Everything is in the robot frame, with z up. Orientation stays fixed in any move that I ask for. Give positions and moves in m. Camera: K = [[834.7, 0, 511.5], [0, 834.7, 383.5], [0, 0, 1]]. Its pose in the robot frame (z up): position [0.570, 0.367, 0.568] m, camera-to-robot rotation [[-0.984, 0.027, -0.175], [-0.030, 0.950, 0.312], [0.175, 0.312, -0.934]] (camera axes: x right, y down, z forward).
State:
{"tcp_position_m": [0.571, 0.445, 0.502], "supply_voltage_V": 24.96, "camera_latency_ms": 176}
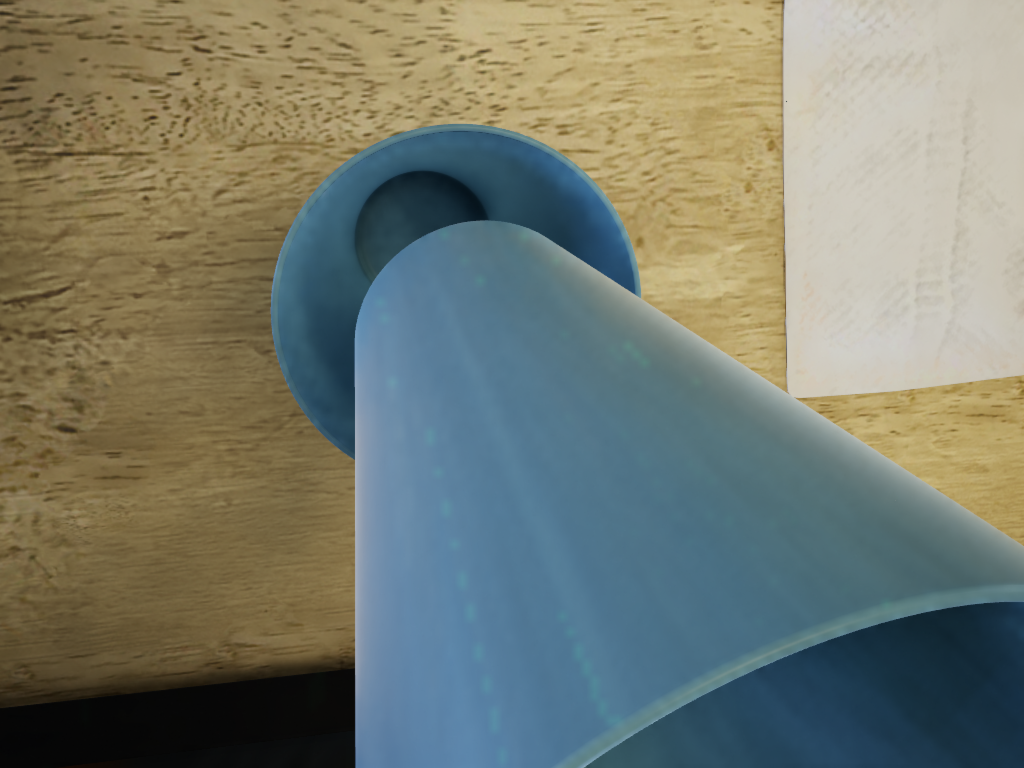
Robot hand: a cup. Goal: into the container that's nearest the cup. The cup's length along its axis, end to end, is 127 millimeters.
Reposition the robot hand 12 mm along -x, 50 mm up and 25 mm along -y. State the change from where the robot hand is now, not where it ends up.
[-0.012, -0.025, 0.050]
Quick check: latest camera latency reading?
176 ms
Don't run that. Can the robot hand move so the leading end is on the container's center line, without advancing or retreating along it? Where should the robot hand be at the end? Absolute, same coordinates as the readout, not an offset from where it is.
[0.572, 0.445, 0.502]
